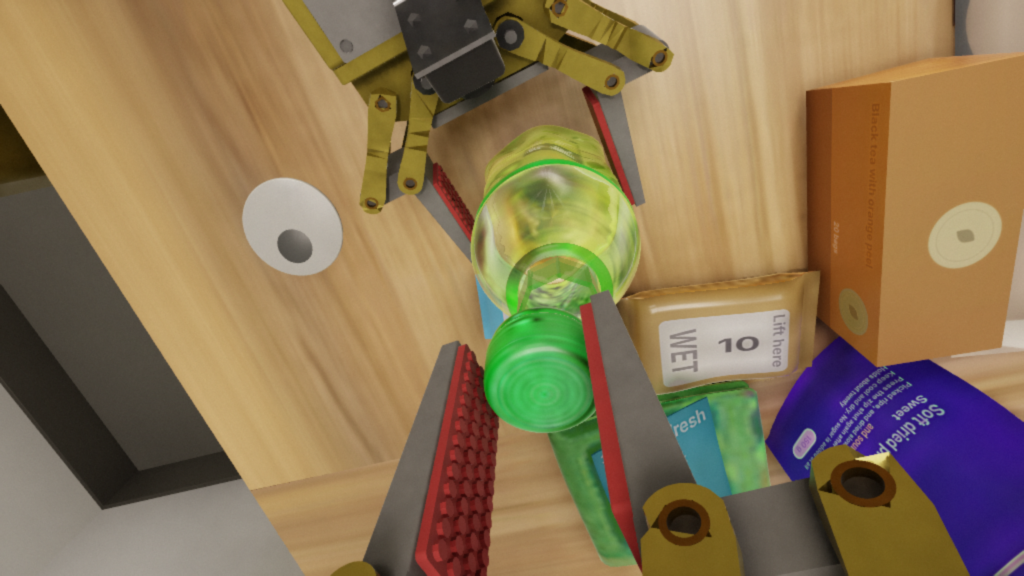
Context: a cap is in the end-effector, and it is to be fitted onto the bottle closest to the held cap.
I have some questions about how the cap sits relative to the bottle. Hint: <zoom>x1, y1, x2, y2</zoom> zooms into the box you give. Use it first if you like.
<zoom>400, 200, 630, 430</zoom>
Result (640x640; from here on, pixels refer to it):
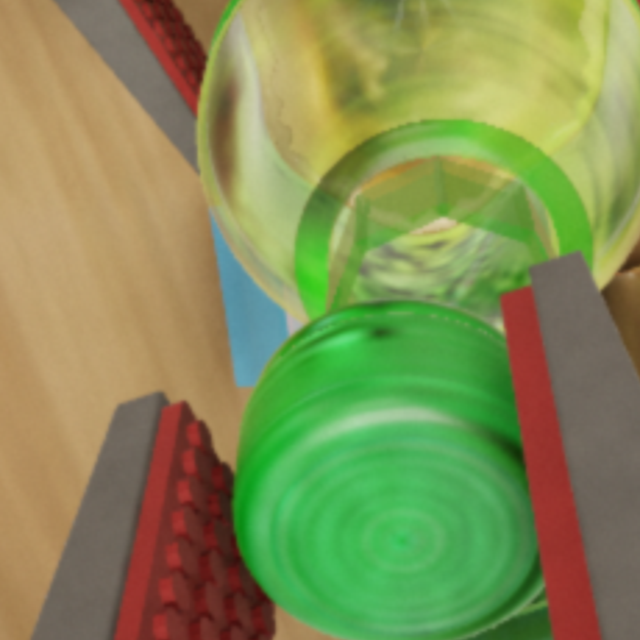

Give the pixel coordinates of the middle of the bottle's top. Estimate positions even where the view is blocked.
(448, 319)

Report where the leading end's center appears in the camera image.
(397, 418)

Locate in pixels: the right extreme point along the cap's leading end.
(544, 409)

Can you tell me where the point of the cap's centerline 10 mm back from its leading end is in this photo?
(400, 486)

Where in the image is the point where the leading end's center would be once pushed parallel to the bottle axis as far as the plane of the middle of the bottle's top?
(396, 382)

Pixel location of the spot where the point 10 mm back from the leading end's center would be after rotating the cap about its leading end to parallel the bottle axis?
(398, 474)

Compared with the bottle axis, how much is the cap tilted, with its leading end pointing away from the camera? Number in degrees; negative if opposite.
-8

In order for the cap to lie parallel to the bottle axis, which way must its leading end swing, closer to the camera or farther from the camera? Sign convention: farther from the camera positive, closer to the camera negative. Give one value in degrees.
8

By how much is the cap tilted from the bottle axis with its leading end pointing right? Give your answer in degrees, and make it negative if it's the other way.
-1

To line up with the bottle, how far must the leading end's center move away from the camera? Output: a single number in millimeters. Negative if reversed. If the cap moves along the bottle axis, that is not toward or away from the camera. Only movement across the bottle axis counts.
-7

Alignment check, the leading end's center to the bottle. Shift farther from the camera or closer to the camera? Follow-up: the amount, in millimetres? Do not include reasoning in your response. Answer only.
7 mm closer
